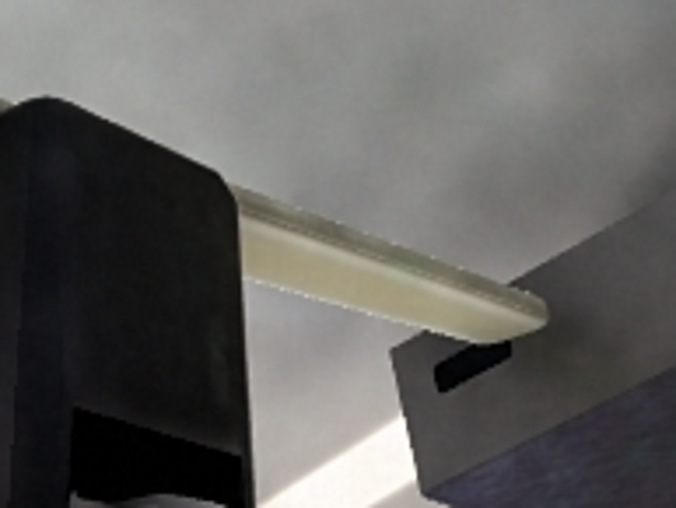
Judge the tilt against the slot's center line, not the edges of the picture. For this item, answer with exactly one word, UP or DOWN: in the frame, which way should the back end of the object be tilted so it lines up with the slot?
UP
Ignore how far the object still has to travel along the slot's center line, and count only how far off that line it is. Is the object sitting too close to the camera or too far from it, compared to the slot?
Too close
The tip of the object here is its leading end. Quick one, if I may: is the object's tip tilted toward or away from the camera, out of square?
Away
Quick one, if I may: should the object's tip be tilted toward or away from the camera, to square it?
Toward
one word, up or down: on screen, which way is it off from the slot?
up
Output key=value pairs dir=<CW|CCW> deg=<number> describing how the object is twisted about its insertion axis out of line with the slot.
dir=CW deg=6
